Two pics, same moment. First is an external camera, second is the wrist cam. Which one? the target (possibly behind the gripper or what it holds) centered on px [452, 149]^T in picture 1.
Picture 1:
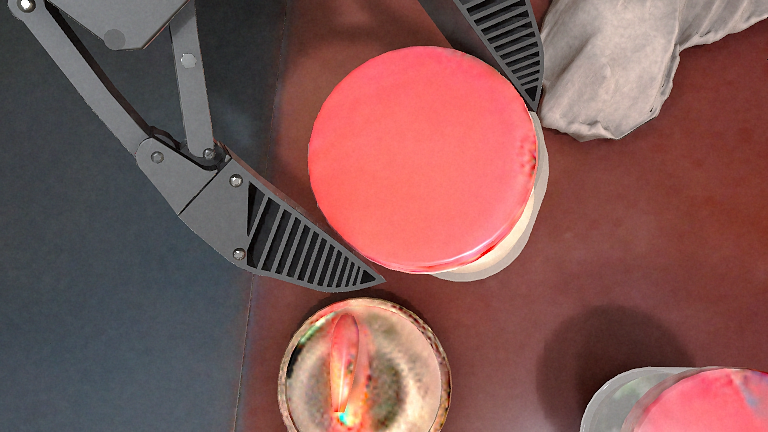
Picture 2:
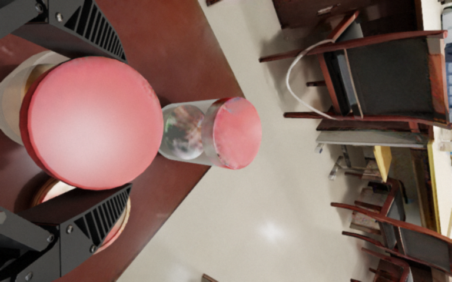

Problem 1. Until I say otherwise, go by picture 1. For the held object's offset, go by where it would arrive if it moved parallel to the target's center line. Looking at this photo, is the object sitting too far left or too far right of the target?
It's sitting too far left.
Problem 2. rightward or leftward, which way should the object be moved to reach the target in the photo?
rightward
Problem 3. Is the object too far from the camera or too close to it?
Too close to the camera, by 8.4 mm.
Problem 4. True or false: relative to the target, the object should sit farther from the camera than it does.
True
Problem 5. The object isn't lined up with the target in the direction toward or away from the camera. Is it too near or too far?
Too near
